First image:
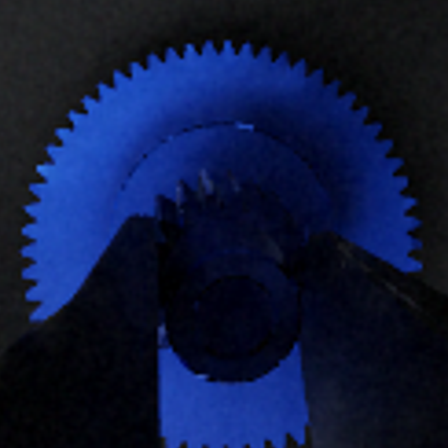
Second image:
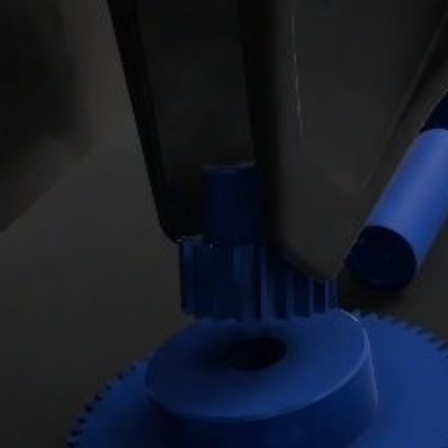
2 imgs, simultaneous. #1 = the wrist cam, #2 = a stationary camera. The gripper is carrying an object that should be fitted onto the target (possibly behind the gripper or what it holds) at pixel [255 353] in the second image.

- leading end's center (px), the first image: (216, 250)
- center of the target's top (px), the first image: (223, 238)
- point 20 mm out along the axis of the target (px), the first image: (227, 241)
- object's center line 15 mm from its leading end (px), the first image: (229, 297)
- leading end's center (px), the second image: (258, 307)
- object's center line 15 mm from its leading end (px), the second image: (255, 203)
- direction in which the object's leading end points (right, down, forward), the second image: [0.03, 0.98, 0.18]
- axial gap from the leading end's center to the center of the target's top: 7 mm
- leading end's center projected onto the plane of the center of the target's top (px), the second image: (267, 350)
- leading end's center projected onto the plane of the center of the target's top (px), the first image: (215, 249)
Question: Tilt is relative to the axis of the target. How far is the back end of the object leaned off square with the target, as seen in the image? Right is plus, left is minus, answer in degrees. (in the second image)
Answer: 9.8°
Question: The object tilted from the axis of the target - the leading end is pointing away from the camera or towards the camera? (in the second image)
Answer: towards
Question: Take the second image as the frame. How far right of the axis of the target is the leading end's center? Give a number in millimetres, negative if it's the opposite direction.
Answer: 2
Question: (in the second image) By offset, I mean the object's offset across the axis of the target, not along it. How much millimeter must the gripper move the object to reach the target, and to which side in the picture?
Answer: 2 mm to the left
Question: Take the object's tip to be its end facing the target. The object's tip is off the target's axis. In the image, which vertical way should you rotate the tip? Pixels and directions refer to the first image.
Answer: Down
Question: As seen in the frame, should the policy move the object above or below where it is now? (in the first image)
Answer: Above
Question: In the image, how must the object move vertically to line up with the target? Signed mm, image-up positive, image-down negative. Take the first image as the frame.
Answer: +1 mm
